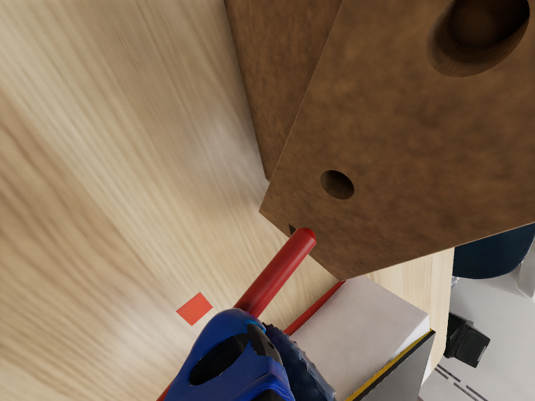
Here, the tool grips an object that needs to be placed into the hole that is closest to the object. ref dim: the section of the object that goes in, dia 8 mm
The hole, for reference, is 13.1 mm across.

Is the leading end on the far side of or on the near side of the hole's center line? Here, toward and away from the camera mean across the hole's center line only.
Far side
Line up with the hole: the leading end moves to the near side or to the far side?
Near side
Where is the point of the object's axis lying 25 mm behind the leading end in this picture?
(262, 290)
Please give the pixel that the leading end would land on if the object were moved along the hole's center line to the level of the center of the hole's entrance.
(336, 198)
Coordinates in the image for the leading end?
(310, 230)
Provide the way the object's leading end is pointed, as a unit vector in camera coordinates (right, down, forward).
[0.65, -0.73, 0.21]
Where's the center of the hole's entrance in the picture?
(336, 185)
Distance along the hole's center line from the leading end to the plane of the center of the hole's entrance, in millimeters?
18 mm
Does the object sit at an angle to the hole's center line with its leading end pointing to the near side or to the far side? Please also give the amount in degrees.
Near side, 16.0°
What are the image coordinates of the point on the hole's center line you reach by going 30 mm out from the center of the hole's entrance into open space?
(287, 245)
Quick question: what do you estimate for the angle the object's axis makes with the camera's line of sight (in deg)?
76.8°
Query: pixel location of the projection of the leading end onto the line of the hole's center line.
(309, 218)
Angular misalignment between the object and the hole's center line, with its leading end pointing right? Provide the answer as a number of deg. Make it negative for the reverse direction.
+0.6
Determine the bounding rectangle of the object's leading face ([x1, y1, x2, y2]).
[302, 224, 318, 237]
